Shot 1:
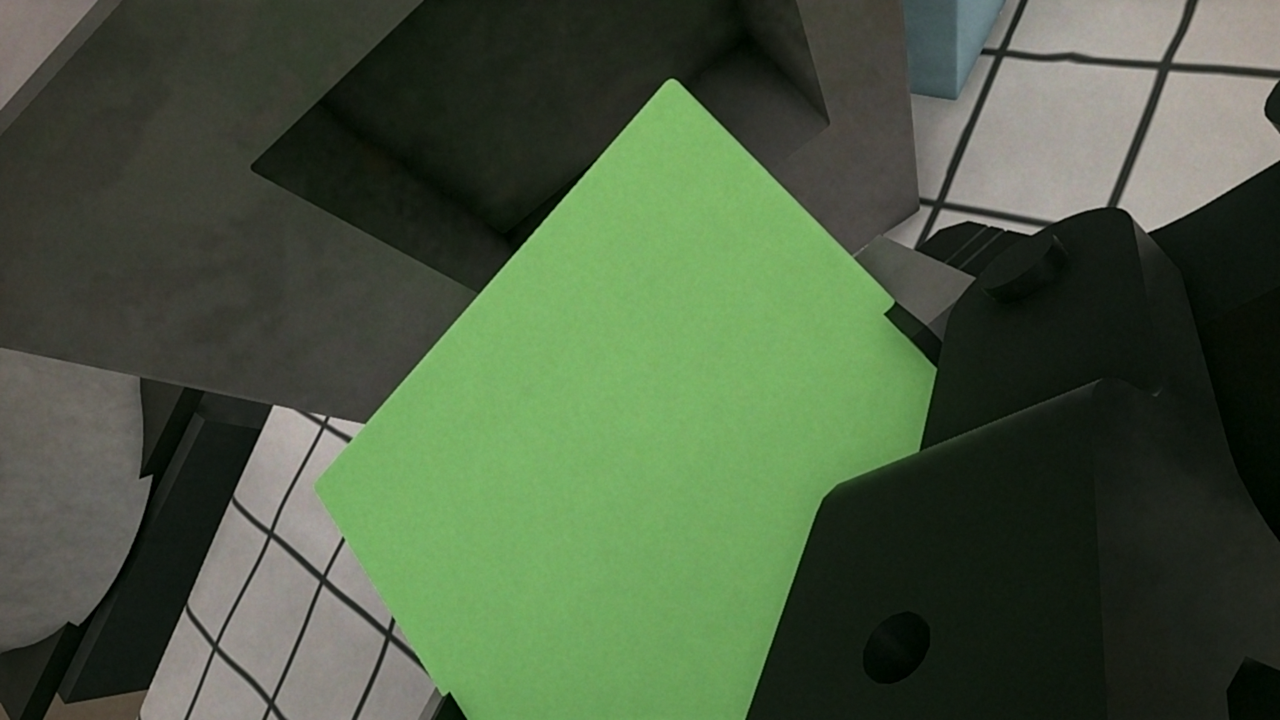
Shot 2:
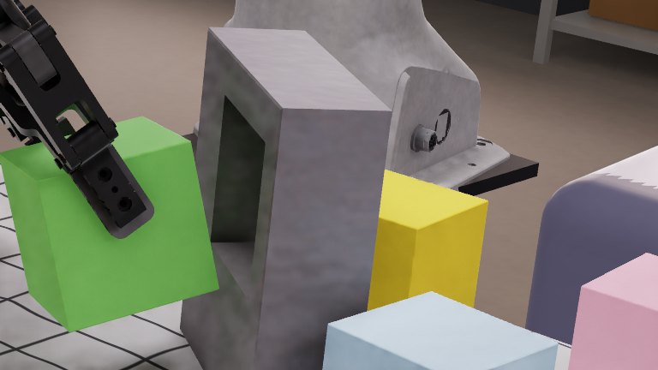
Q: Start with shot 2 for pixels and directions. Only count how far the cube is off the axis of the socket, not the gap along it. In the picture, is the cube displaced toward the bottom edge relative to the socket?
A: Yes
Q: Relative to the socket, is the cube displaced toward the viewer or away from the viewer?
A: Away from the viewer
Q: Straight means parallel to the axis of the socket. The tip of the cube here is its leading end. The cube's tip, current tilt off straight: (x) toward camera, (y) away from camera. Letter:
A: y
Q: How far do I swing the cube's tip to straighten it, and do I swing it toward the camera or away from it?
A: 2.4°, toward the camera
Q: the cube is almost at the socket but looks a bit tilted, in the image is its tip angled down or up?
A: its tip is angled up.
